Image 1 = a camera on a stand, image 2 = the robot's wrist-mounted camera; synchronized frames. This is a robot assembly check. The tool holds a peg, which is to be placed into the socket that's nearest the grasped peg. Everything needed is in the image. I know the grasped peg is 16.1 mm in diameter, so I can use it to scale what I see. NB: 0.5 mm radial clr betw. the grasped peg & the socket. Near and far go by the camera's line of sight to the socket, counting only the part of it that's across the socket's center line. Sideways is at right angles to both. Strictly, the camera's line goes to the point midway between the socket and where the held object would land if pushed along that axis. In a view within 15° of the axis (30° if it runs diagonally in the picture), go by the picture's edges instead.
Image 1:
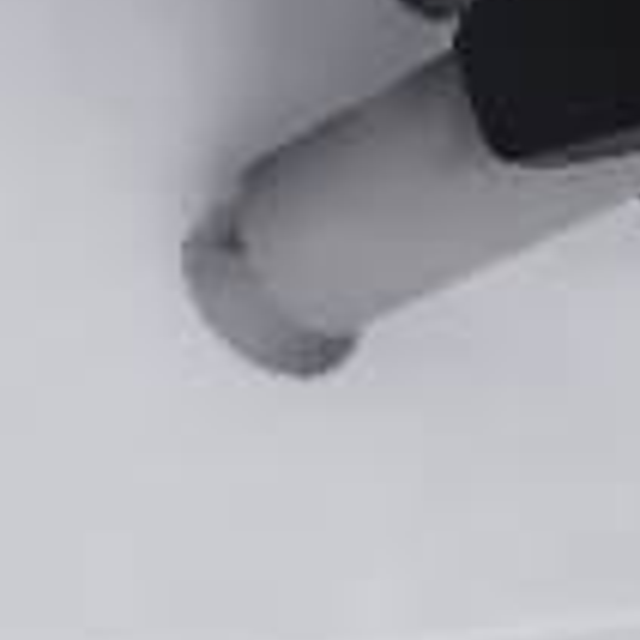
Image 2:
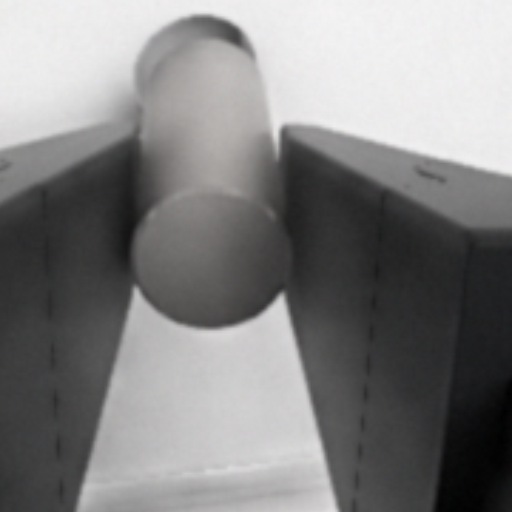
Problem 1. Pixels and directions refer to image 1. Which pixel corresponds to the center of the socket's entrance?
(275, 286)
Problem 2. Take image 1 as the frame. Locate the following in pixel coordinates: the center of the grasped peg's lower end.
(302, 245)
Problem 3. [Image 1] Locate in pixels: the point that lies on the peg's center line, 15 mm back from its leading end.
(443, 173)
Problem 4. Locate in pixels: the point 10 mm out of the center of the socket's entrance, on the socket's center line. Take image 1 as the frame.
(336, 220)
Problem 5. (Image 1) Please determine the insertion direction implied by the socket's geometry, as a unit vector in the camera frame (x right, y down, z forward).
[-0.43, 0.52, 0.73]
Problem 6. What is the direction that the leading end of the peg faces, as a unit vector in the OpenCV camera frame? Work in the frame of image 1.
[-0.66, 0.36, 0.66]
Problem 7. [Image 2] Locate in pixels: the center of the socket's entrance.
(195, 72)
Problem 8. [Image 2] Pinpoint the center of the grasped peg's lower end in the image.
(206, 95)
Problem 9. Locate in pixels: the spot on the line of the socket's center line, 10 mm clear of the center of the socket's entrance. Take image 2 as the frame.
(213, 109)
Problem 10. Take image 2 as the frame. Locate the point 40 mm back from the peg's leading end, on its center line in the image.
(210, 222)
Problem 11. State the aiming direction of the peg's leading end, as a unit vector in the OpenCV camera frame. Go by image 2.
[0.01, -0.37, 0.93]
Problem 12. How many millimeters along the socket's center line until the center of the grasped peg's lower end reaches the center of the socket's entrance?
5.4 mm
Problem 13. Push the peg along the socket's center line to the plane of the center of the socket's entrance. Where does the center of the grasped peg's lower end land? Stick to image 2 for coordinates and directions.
(196, 76)
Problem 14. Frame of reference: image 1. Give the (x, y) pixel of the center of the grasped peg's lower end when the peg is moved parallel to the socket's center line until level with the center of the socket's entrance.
(270, 280)
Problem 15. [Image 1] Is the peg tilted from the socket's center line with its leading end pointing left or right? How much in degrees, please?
Left, 16 degrees
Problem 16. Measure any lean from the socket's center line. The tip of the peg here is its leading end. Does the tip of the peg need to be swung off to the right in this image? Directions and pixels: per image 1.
Yes.
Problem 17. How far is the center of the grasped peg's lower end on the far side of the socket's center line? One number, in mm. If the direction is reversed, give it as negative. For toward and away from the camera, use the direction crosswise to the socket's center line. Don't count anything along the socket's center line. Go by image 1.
0.2
